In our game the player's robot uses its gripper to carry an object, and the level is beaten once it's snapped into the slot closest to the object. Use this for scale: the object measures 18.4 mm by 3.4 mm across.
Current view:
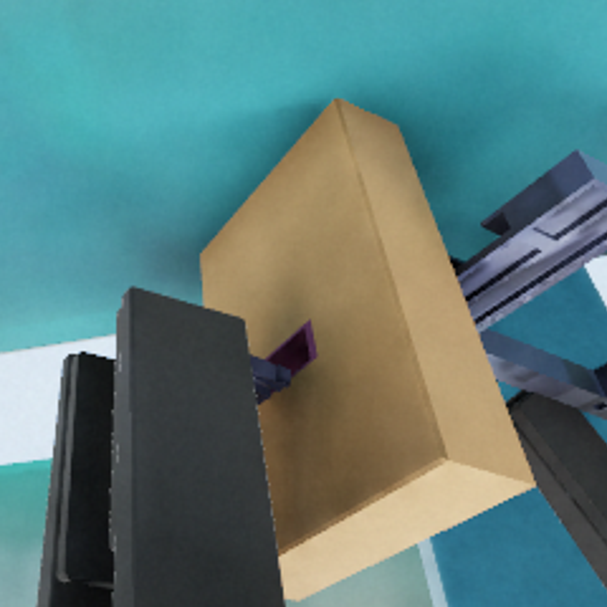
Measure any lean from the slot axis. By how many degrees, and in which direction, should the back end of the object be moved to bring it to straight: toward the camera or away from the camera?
3.3°, toward the camera
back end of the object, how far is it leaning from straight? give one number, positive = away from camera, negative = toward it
+3.3°
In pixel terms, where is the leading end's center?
(262, 394)
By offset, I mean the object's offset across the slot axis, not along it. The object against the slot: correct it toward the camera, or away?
away
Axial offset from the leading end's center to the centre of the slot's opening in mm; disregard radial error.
2.5 mm
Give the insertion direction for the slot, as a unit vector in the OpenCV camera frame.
[0.89, 0.32, 0.32]
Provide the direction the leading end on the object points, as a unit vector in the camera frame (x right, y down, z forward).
[0.87, 0.42, 0.25]
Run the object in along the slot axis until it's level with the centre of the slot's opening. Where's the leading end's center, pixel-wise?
(273, 397)
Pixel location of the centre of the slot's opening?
(274, 370)
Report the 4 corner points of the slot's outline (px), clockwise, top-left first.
(242, 381), (304, 327), (310, 359), (246, 411)
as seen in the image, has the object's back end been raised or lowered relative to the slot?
it's been raised.
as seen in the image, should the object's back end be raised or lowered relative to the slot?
it should be lowered.
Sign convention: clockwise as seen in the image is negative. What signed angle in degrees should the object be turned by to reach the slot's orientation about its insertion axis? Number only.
6.7
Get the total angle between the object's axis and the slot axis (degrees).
7.1
